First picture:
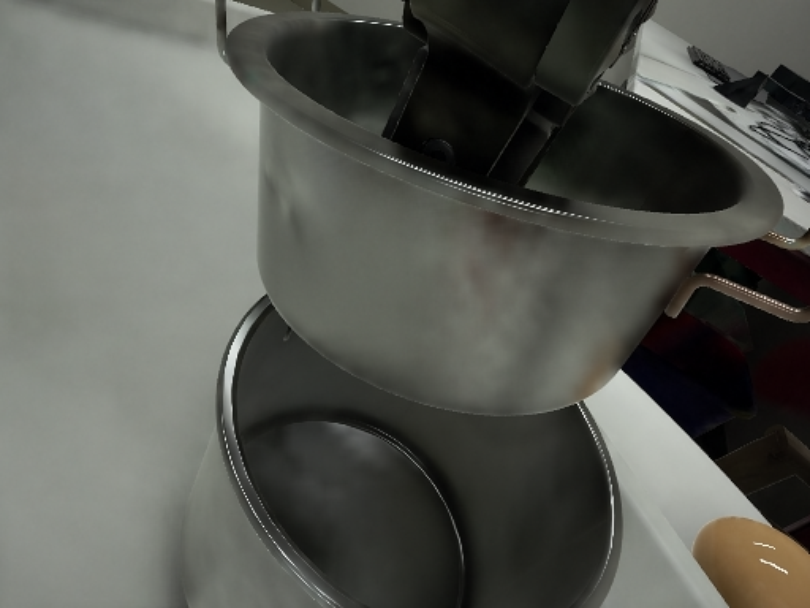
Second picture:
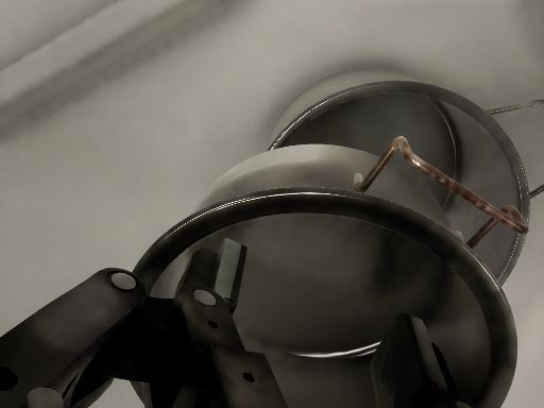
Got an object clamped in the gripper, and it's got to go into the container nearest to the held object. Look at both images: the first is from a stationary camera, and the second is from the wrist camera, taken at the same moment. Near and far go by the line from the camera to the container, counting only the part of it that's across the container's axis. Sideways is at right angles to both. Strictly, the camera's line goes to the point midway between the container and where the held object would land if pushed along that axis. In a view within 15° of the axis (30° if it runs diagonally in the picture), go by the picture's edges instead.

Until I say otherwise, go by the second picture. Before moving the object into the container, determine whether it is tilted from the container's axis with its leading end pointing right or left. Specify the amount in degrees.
Right, 9°
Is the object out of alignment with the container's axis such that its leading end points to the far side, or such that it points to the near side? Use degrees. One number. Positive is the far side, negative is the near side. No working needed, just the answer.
-9
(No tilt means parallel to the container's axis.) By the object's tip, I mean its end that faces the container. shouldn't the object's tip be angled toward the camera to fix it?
no
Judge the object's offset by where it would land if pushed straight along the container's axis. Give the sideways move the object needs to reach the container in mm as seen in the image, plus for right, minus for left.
+25.5 mm
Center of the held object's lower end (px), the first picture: (442, 284)
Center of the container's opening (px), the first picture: (440, 414)
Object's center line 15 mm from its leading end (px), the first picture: (460, 229)
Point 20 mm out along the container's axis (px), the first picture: (485, 359)
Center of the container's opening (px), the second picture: (387, 224)
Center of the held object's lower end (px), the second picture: (317, 261)
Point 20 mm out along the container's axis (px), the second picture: (398, 247)
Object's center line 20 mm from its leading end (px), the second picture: (314, 301)
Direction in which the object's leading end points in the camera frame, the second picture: [0.11, -0.50, 0.86]
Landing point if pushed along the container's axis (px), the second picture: (314, 242)
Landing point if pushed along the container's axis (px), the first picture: (413, 327)
